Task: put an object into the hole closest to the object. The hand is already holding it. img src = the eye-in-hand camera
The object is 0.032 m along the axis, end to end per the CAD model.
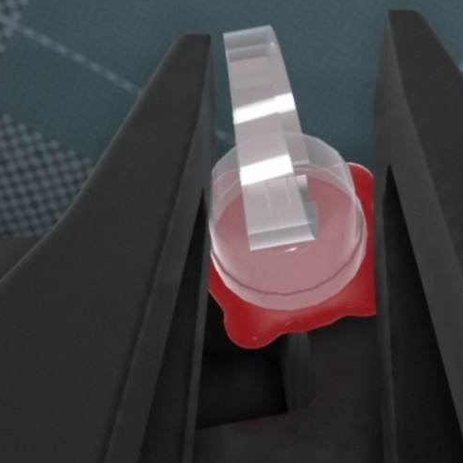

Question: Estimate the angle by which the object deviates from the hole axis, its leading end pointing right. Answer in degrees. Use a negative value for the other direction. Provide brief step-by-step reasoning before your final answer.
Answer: Leading end at (294, 255)
30 mm back along its center line: (255, 83)
If it were straight, that would be at (334, 47)
The difference has a component of 72.6 px left
At about 11.45 px/mm, that's 72.6 / 11.45 = 6.3 mm
Its tail end leans asin(6.3 / 30) = 12° that way, so its leading end points right
Final answer: 12
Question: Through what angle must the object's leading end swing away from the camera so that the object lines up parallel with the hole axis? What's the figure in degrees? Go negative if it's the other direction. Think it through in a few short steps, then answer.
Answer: If it were straight, the object would be seen about 39° from end-on
It's seen about 30° from end-on
Its tail end leans 39 - 30 = 9° toward the camera, so its leading end points away from the camera
Final answer: -9
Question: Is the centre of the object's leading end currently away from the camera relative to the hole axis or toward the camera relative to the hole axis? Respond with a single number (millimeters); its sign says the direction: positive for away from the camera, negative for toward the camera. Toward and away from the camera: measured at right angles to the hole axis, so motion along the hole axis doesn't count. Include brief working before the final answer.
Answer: Leading end at (294, 255), hole at (218, 342)
Gap along the axis ≈ 12.4 mm
Pushed straight in, it lands at (281, 319)
Its miss has a component of 32.6 px away from the camera
Scale that way ≈ 7.11 px/mm
Offset = 32.6 / 7.11 = 4.6 mm
Final answer: 4.6
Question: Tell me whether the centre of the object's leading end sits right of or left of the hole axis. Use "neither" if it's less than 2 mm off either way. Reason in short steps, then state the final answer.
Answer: Leading end at (294, 255), hole at (218, 342)
Gap along the axis ≈ 12.4 mm
Pushed straight in, it lands at (281, 319)
Its miss has a component of 58.6 px right
Scale that way ≈ 8.55 px/mm
Offset = 58.6 / 8.55 = 6.9 mm
Final answer: right
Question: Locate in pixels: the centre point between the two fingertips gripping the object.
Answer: (295, 65)
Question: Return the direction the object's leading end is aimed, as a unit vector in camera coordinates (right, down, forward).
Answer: [0.14, 0.53, 0.84]
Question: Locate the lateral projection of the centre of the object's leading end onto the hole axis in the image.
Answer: (226, 278)
